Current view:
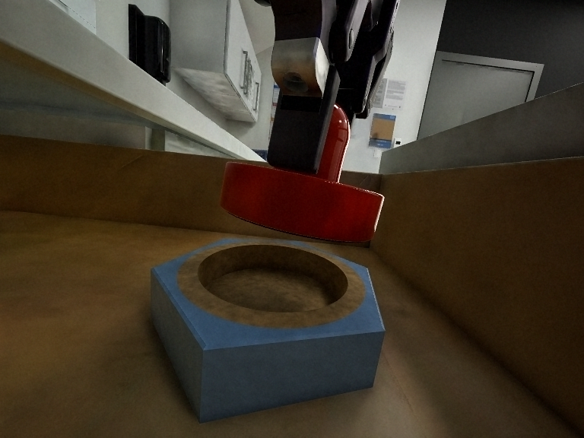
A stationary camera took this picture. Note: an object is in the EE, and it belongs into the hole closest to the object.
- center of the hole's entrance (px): (275, 267)
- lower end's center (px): (296, 218)
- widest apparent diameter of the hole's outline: 151 px
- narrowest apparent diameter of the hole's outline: 66 px
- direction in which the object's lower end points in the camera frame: [-0.21, 0.96, 0.16]
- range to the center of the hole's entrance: 11.2 cm
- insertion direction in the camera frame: [-0.12, 0.98, 0.17]
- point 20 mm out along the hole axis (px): (279, 231)
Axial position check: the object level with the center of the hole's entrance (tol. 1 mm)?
no
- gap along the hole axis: 27.5 mm
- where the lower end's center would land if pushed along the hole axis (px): (289, 269)
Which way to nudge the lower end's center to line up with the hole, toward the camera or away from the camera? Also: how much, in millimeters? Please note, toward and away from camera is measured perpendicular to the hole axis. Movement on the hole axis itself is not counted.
away, 0.7 mm
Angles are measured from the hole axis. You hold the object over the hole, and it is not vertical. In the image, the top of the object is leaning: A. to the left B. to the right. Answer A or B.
B
